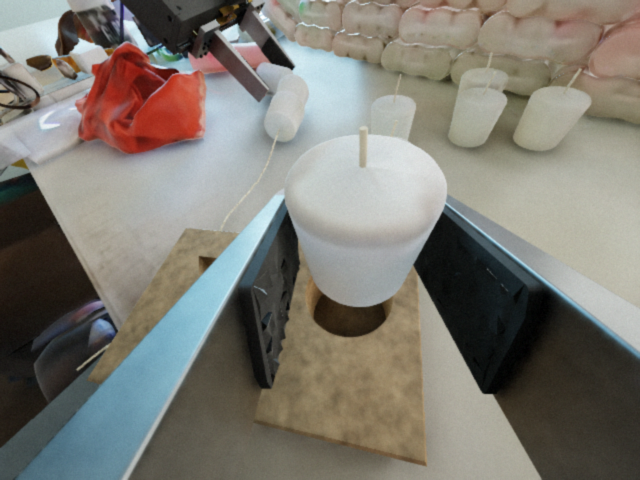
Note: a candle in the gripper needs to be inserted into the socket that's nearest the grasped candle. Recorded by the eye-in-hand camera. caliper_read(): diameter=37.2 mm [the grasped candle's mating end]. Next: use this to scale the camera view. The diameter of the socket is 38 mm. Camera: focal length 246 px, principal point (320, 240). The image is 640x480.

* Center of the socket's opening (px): (348, 292)
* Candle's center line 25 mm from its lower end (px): (359, 216)
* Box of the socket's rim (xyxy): [305, 255, 393, 337]
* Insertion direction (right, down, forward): [0.11, 0.60, 0.79]
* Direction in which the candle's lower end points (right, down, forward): [0.08, 0.61, 0.79]
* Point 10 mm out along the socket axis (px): (347, 281)
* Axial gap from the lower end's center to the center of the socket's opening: 23.5 mm
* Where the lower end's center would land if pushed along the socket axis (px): (356, 292)
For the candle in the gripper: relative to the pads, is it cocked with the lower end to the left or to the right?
Right
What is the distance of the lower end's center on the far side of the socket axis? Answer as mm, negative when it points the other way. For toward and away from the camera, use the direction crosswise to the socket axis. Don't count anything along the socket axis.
0.0
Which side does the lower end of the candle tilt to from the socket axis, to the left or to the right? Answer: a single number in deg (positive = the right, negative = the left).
-1
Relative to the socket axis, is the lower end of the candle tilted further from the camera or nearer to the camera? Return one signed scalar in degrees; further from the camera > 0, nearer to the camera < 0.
-1
